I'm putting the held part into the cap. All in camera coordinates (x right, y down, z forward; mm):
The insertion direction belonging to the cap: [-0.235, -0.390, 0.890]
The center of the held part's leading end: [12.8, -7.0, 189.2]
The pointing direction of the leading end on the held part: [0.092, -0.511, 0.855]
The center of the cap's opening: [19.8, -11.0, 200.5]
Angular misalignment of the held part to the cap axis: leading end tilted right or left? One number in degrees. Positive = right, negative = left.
19
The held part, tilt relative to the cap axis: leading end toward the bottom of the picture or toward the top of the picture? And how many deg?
Up, 7°
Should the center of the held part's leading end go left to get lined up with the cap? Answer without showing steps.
No
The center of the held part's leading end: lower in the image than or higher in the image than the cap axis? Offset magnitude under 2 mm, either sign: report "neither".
neither
